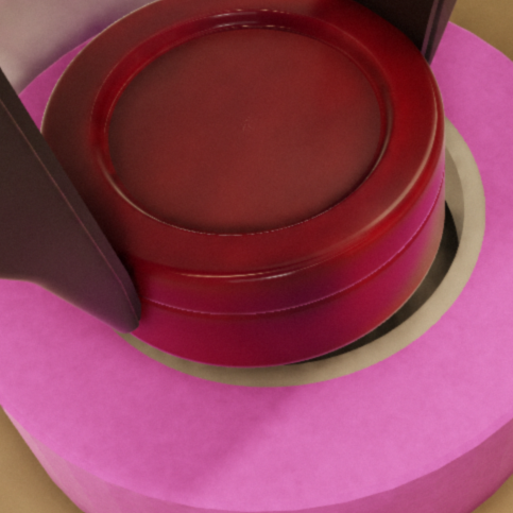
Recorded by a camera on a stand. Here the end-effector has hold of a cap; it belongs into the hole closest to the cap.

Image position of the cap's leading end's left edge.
(74, 234)
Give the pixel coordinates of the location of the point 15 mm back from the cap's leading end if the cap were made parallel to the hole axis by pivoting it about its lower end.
(248, 126)
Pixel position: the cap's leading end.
(261, 208)
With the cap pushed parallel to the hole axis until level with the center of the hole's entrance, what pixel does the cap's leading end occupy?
(263, 218)
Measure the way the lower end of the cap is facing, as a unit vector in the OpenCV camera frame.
[-0.02, 0.54, 0.84]
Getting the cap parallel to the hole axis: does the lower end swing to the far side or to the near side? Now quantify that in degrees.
Far side, 0.7°
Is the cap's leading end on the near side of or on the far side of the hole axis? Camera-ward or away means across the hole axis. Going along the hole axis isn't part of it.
Near side
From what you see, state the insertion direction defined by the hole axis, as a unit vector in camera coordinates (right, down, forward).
[-0.04, 0.53, 0.84]
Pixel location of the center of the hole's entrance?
(280, 203)
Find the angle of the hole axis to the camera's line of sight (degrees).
37.6°
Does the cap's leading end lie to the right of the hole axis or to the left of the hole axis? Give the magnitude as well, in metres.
Left, 0.0023 m
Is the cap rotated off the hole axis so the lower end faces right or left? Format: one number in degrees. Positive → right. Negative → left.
+1.0
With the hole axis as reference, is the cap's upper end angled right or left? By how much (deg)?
Left, 1.0°
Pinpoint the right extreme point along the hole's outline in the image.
(460, 179)
